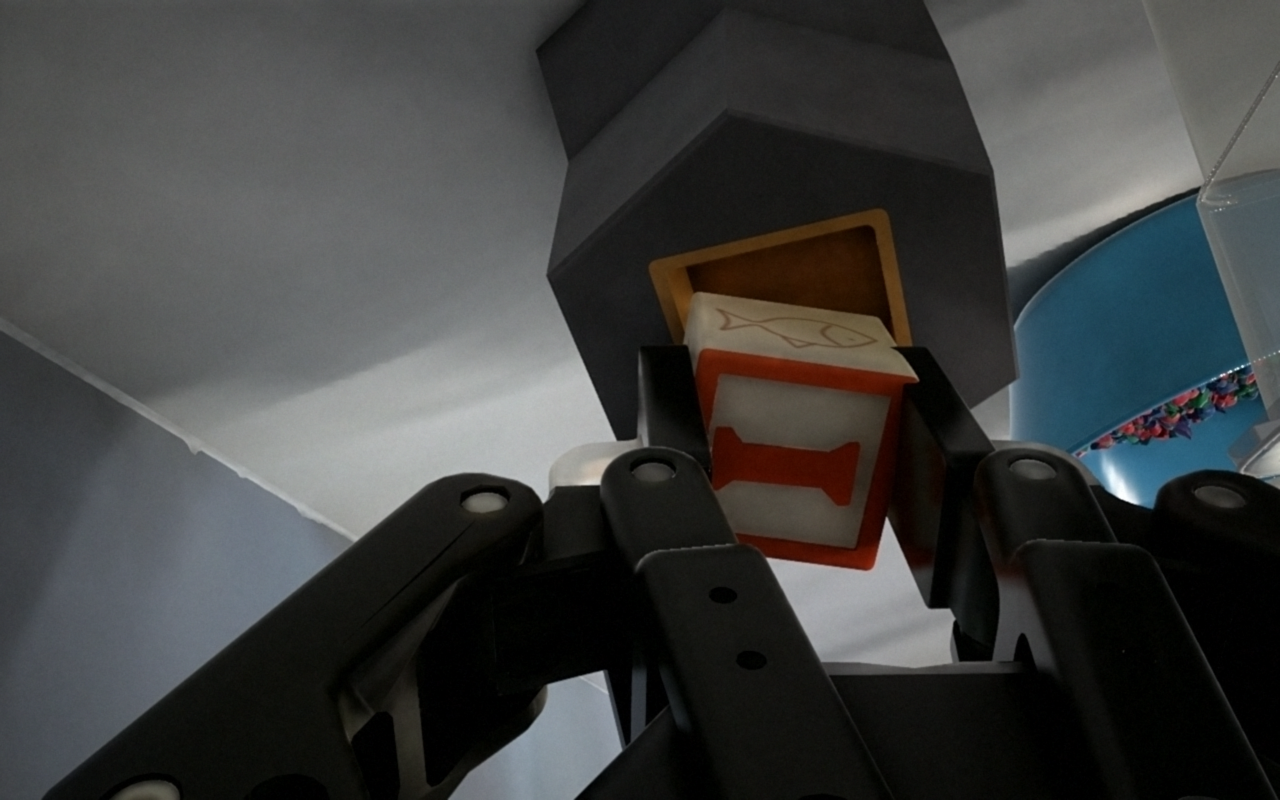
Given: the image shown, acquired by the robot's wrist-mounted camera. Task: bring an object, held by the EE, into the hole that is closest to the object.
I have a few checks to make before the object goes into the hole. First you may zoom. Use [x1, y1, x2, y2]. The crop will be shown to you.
[480, 110, 990, 620]
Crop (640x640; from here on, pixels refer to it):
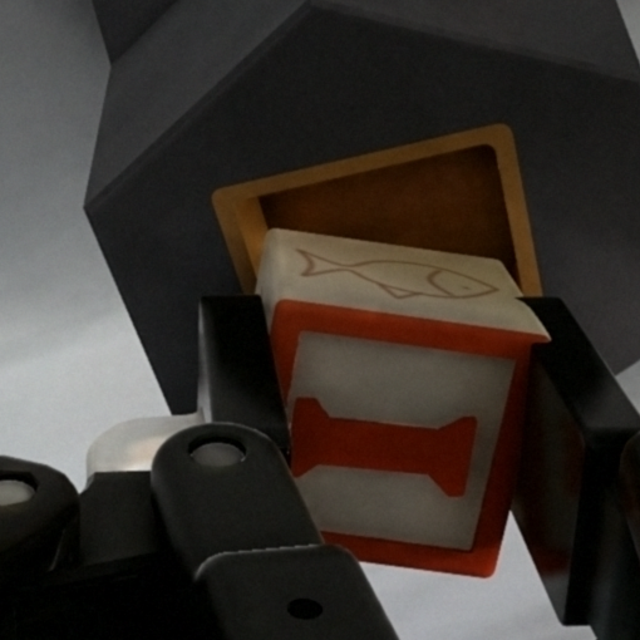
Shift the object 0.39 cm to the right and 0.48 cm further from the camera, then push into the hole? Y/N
No. That move goes the wrong way. Tilt the object's tail end 4.5 degrees to the left and 20.5 degrees further from the camera, pivoting on its leading end. Twist it 24.6 degrees anticlockwise, as seen from its tail end. Move the object 0.39 cm to the right and 0.48 cm nearer to the camera. Then push it straight in.
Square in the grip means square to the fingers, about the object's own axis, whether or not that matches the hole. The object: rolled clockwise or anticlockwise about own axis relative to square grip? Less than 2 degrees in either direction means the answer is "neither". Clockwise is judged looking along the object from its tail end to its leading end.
Clockwise
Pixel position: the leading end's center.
(363, 352)
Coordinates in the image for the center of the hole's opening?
(387, 276)
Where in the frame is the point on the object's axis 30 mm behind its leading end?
(388, 440)
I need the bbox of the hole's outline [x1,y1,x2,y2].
[229, 141, 535, 392]
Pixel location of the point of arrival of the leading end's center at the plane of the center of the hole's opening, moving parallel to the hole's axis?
(360, 306)
